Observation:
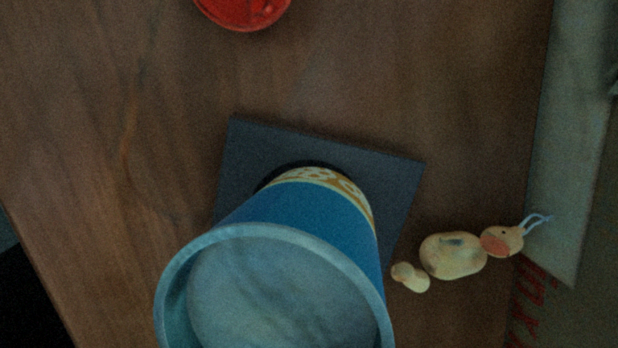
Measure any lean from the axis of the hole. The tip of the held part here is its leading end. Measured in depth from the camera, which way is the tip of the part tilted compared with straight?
Away from the camera
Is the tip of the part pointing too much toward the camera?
No
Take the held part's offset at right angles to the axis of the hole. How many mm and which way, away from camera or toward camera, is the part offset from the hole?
1.8 mm away from the camera.
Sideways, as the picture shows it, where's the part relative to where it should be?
Too far right
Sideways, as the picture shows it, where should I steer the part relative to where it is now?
Further left
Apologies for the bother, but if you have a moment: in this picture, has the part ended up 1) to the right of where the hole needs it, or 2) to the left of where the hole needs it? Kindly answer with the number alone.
1
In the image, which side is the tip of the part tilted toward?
Right
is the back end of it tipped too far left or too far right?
left
